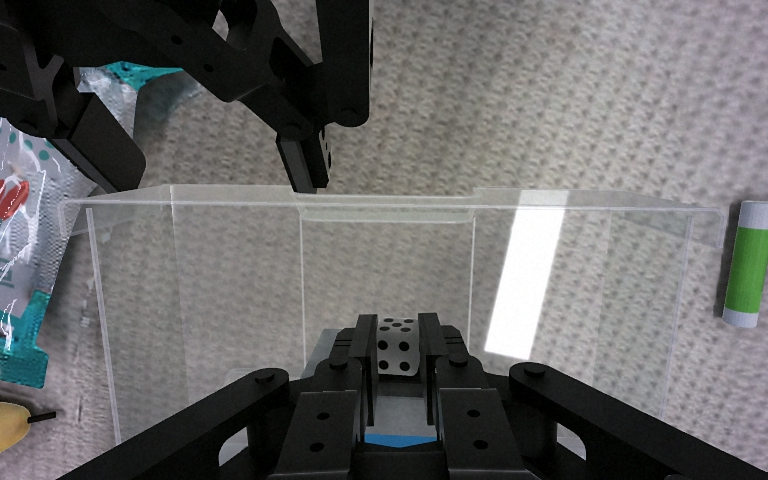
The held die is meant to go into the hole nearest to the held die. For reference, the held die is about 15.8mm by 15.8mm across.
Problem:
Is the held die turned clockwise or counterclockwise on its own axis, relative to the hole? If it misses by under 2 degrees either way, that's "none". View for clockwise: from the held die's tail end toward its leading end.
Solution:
clockwise
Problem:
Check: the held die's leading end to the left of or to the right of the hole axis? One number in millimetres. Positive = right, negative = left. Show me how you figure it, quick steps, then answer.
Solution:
Leading end at [398, 365], hole at [402, 366]
Gap along the axis ≈ 4.4 mm
Pushed straight in, it lands at [397, 376]
Its miss has a component of 4.5 px left
Scale that way ≈ 2.67 px/mm
Offset = 4.5 / 2.67 = 1.7 mm
Answer: -1.7
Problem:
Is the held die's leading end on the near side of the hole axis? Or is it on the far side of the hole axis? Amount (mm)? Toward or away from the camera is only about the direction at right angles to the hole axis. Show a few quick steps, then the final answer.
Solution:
Leading end at [398, 365], hole at [402, 366]
Gap along the axis ≈ 4.4 mm
Pushed straight in, it lands at [397, 376]
Its miss has a component of 10.2 px to the near side
Scale that way ≈ 1.33 px/mm
Offset = 10.2 / 1.33 = 7.7 mm
Answer: near side, 7.7 mm
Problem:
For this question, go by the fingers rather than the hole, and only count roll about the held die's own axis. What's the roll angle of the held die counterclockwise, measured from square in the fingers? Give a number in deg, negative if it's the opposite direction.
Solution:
-10
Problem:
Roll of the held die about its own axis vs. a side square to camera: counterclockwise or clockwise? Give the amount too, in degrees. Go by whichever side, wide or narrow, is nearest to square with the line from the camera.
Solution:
clockwise, 11 degrees
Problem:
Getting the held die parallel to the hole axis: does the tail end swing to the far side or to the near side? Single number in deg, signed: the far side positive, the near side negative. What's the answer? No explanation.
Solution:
1
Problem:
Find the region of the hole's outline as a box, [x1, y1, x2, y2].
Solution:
[374, 353, 431, 381]
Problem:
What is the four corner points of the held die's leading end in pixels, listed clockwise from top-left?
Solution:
[381, 354], [421, 356], [416, 378], [372, 375]
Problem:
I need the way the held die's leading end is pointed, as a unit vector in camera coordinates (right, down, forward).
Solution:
[0.04, 0.98, 0.21]
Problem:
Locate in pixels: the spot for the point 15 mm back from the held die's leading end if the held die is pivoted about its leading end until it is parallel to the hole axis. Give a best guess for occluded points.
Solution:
[399, 326]
